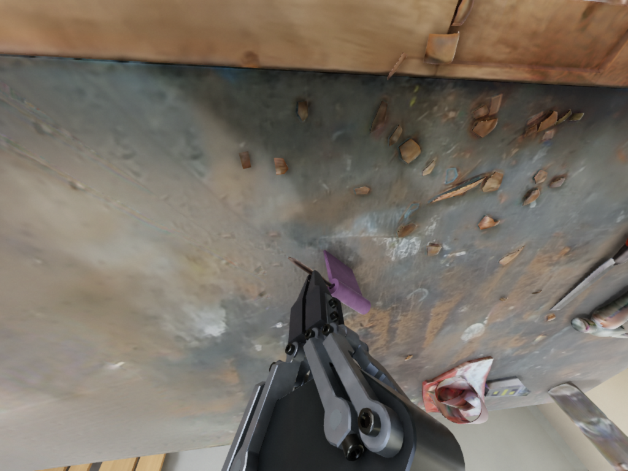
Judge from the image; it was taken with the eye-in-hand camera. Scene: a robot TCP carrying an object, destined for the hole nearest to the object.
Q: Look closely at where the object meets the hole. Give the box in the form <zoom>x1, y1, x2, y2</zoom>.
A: <zoom>260, 240, 360, 340</zoom>
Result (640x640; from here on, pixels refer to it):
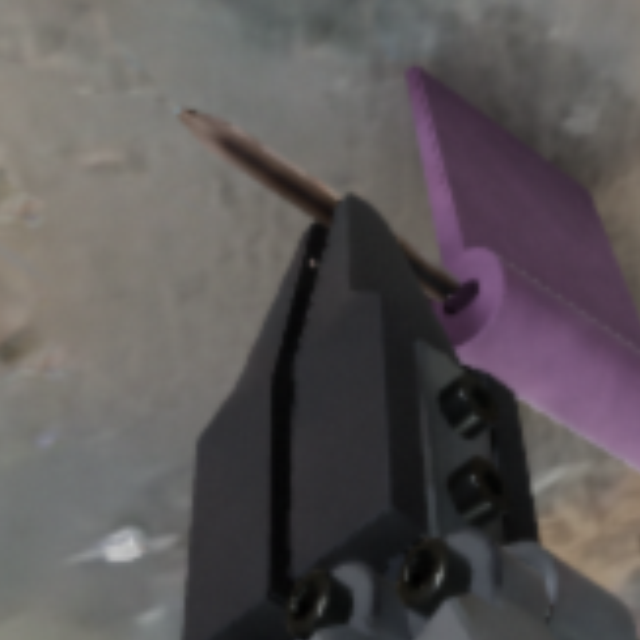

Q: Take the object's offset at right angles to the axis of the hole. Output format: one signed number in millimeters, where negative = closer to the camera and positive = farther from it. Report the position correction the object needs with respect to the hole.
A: -2

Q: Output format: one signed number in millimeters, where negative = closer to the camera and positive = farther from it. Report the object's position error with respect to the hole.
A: 2

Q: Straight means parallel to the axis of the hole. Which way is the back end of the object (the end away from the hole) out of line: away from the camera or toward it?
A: Away from the camera

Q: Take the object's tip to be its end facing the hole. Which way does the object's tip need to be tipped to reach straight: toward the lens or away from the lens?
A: Away from the lens, by 4°.

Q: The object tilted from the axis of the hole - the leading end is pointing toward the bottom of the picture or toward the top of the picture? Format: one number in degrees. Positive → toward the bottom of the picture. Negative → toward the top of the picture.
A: 1

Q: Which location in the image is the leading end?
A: (450, 291)

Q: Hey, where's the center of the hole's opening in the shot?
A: (461, 297)

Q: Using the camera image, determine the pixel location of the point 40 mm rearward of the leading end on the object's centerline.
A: (217, 136)

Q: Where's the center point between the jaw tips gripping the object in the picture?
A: (357, 208)

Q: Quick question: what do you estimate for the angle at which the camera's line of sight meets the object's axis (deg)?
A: 56 degrees

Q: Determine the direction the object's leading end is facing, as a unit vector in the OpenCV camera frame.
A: [0.74, 0.56, 0.38]

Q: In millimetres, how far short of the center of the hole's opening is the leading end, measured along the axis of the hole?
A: 0 mm

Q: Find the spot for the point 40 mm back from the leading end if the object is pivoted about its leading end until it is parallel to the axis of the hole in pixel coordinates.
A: (221, 145)

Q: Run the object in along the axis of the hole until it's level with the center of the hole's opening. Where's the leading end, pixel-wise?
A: (451, 291)

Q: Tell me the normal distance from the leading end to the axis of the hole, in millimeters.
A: 2 mm
